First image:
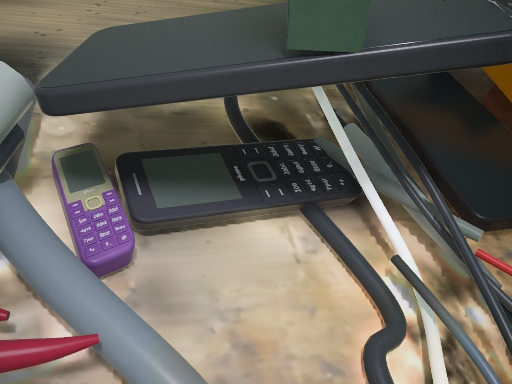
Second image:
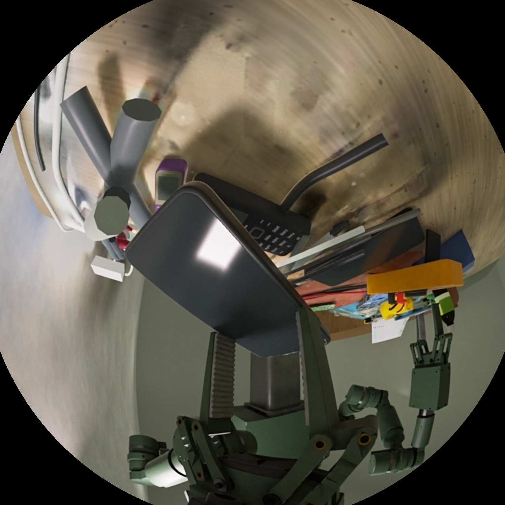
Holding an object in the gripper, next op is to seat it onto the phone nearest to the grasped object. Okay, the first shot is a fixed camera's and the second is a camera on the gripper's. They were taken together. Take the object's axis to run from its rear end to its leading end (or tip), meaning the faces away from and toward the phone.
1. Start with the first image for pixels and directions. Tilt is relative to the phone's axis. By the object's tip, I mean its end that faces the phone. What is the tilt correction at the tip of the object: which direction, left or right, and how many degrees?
Left, 19°
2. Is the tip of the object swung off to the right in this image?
Yes.
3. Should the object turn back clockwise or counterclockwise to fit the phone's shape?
counterclockwise
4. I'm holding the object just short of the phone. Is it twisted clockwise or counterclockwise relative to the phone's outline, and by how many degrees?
Clockwise, 22 degrees.
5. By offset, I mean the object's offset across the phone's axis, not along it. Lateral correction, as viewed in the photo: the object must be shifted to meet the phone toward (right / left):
Left
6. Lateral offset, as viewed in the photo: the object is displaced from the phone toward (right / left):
Right
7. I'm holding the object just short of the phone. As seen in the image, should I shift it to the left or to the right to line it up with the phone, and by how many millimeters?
To the left, 3.8 mm
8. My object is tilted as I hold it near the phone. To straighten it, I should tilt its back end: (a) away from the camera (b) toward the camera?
b
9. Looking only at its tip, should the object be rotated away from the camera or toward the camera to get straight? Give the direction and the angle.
Away from the camera, 7°
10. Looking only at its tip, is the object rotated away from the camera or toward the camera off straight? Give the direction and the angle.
Toward the camera, 7°
